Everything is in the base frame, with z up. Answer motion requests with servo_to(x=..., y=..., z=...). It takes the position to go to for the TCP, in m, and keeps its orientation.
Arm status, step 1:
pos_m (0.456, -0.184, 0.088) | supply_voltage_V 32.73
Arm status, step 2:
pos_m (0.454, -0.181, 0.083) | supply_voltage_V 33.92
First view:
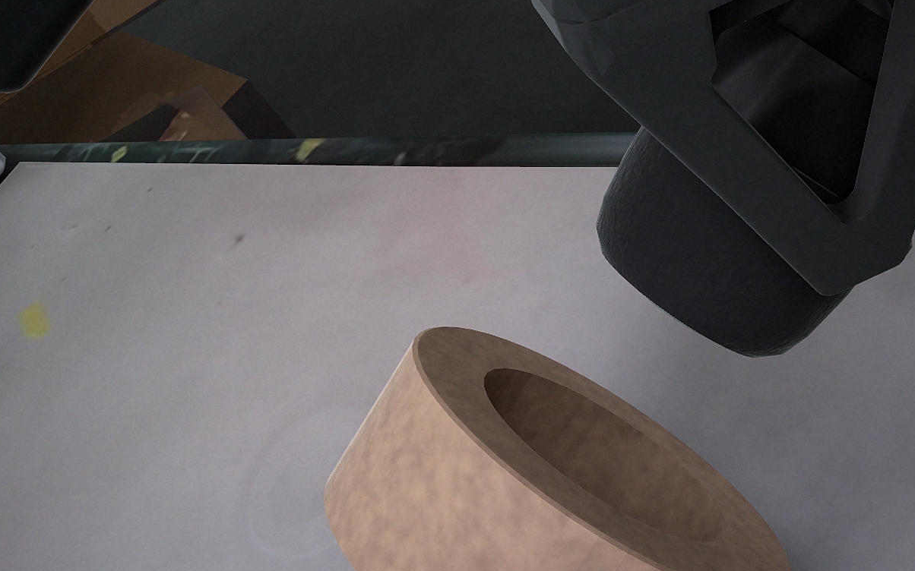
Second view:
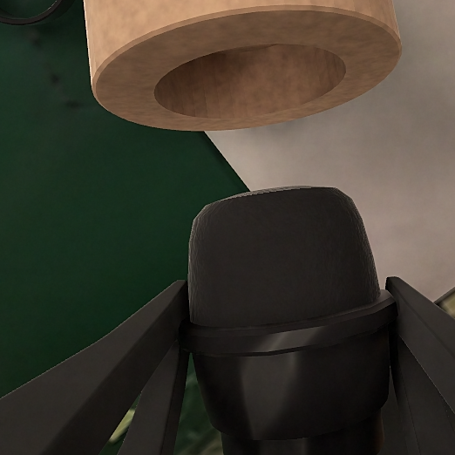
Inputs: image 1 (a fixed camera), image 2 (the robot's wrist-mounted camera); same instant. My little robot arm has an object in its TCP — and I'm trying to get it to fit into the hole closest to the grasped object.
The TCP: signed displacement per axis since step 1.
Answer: (-0.002, 0.003, -0.005)
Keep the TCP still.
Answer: servo_to(x=0.454, y=-0.181, z=0.083)
